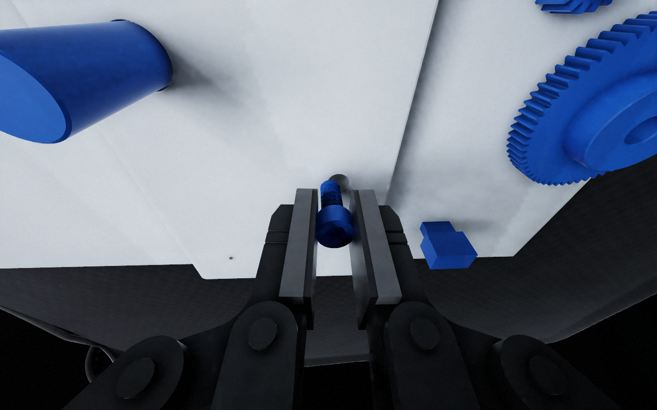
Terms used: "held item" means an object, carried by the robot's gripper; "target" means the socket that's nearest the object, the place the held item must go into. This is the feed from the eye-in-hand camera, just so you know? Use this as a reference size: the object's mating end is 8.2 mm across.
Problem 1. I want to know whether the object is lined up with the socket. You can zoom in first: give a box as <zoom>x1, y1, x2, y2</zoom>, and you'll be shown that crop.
<zoom>280, 150, 380, 250</zoom>
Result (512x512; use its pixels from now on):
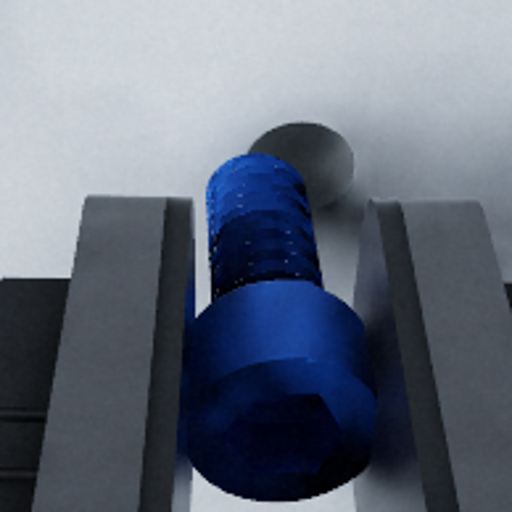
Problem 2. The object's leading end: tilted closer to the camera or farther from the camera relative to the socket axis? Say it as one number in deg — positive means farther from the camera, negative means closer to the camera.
5
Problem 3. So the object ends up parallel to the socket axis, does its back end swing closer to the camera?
no
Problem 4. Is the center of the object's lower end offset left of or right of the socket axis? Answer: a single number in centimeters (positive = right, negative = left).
-0.37
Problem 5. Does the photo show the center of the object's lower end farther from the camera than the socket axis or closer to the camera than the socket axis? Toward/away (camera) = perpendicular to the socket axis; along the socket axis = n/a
farther
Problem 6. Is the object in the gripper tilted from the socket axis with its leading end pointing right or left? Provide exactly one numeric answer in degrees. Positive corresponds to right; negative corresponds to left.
-1
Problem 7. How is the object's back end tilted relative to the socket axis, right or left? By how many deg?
1° right
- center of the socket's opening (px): (299, 169)
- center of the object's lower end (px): (256, 193)
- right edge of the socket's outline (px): (354, 163)
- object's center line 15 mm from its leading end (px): (269, 305)
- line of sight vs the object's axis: 33°
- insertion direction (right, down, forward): [-0.04, -0.67, 0.74]
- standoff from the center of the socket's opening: 0.17 cm
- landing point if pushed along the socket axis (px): (255, 181)
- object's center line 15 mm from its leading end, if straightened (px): (266, 319)
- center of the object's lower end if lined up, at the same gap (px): (300, 181)
